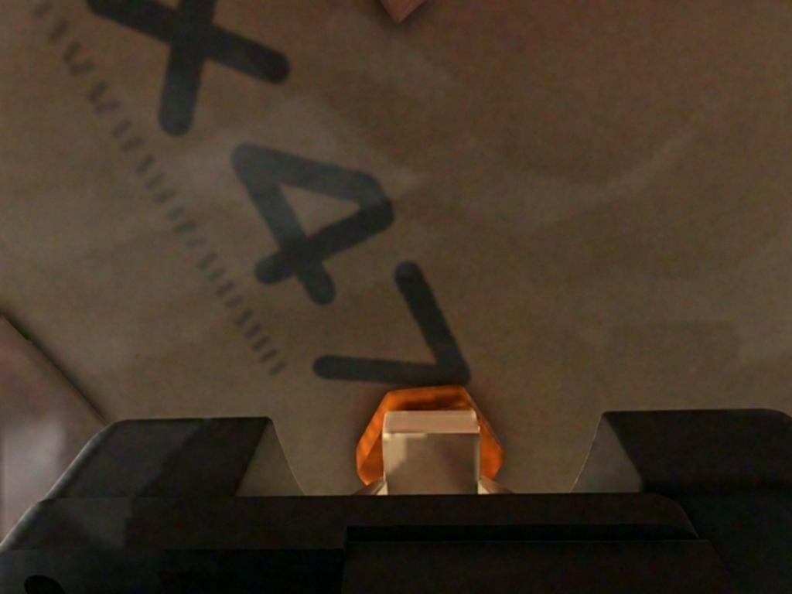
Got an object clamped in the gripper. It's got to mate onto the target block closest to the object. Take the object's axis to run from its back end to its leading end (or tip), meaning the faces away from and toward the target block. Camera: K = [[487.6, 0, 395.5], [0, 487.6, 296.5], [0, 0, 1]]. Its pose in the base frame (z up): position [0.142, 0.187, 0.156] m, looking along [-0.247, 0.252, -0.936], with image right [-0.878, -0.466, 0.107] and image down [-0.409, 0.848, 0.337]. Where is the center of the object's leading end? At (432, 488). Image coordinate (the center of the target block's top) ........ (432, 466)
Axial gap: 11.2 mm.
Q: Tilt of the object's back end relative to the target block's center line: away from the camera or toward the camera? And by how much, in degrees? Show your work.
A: Leading end at (432, 488)
10 mm back along its center line: (432, 508)
If it were straight, that would be at (437, 511)
The difference has a component of 3.5 px toward the camera
At about 2.47 px/mm, that's 3.5 / 2.47 = 1.4 mm
Its back end leans asin(1.4 / 10) = 8° that way, so its leading end points away from the camera
=> 8° toward

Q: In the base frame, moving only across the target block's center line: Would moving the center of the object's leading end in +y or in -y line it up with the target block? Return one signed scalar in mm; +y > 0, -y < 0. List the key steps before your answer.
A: Move right ≈ 2.3 mm, along [-0.75, -0.66, 0.00]
Move away from the camera ≈ 0.5 mm, along [-0.66, 0.75, 0.00]
y: 2.3 × -0.66 + 0.5 × 0.75 = -1.1 mm
=> -1.1

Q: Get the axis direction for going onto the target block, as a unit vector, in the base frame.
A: [0.00, 0.00, -1.00]

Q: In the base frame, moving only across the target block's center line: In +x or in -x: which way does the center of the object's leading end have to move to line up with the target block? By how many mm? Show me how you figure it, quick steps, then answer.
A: Move right ≈ 2.3 mm, along [-0.75, -0.66, 0.00]
Move away from the camera ≈ 0.5 mm, along [-0.66, 0.75, 0.00]
x: 2.3 × -0.75 + 0.5 × -0.66 = -2.1 mm
=> 2.1 mm -x

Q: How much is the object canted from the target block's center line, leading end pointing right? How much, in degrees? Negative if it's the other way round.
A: 7

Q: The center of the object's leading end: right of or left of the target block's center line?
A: Left

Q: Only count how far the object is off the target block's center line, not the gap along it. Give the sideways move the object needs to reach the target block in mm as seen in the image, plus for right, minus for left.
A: +2.3 mm

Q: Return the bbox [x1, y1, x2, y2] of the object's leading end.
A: [385, 408, 475, 562]

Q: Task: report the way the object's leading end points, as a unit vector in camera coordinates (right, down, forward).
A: [0.05, -0.23, 0.97]

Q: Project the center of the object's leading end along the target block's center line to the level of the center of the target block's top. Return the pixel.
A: (426, 466)

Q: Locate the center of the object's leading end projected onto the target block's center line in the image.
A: (438, 488)

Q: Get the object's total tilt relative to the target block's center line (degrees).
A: 11
